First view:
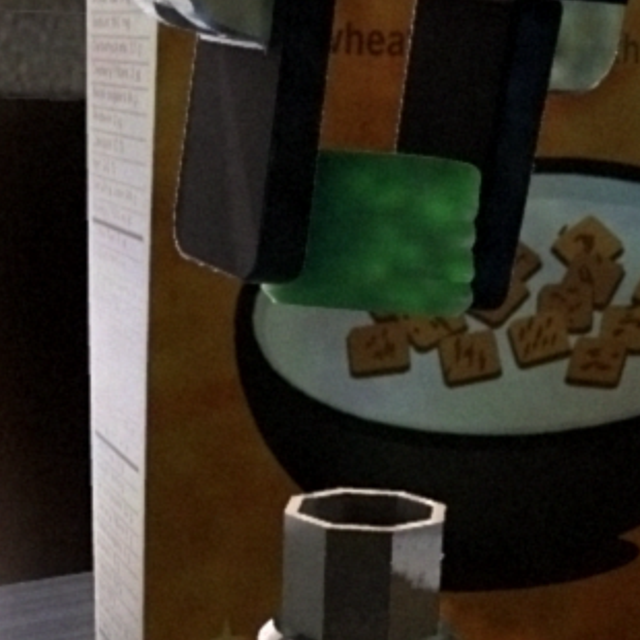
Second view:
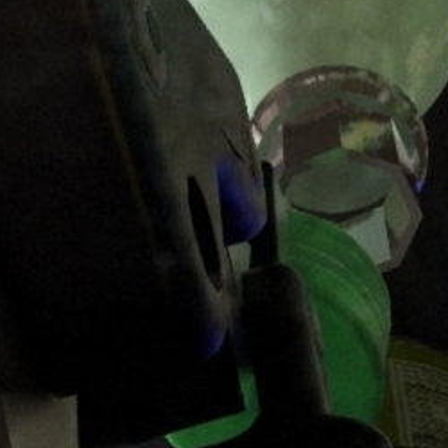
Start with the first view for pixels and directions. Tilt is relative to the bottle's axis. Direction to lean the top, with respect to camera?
Toward the camera.

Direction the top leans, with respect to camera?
Away from the camera.

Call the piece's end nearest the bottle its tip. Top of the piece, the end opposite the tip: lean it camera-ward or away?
Camera-ward

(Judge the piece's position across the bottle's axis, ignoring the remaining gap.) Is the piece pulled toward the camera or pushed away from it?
pushed

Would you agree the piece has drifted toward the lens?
No

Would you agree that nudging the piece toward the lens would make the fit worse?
No

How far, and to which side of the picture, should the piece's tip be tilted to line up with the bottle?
2° to the right

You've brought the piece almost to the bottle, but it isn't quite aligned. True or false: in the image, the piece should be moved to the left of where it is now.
False
